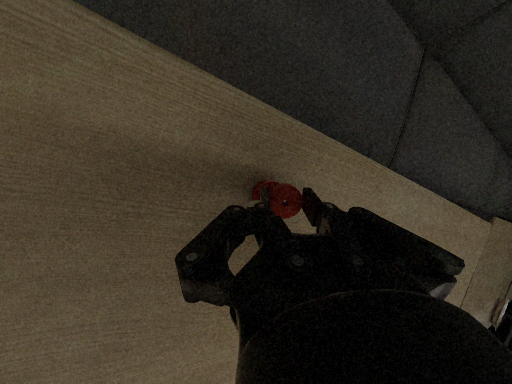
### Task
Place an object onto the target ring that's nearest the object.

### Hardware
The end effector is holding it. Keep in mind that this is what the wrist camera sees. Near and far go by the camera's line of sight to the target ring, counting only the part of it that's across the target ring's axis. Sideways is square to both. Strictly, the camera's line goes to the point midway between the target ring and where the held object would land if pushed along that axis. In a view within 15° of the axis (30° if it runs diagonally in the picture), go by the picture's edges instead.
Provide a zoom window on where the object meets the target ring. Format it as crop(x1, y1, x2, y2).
crop(230, 150, 330, 250)
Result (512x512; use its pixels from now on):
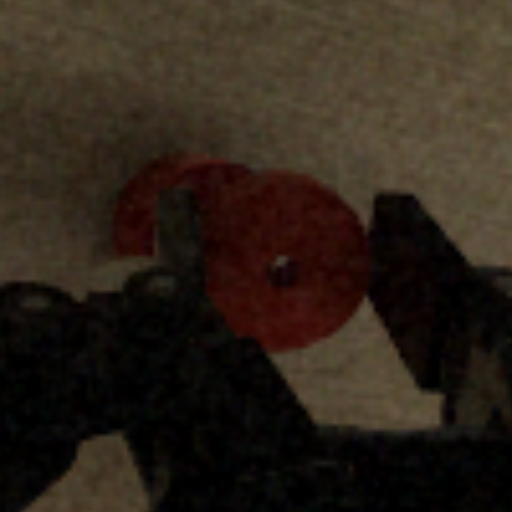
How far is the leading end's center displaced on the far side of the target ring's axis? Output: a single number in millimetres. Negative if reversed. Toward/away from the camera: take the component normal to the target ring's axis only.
+2.1
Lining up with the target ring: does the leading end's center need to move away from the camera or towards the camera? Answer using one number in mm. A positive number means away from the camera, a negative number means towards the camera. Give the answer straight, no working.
-2.1
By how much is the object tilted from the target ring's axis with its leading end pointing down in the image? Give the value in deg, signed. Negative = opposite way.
-17
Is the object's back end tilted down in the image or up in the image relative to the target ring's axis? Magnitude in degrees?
Down, 17°
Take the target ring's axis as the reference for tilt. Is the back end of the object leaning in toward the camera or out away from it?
toward
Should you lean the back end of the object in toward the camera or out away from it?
away
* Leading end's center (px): (272, 253)
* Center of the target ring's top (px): (215, 241)
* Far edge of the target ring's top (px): (276, 267)
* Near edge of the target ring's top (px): (148, 213)
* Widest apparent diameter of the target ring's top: 163 px
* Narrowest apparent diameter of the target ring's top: 136 px
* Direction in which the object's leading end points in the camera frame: [-0.03, -0.34, 0.94]
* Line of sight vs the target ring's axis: 34°
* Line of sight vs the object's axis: 25°
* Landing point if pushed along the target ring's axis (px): (227, 234)
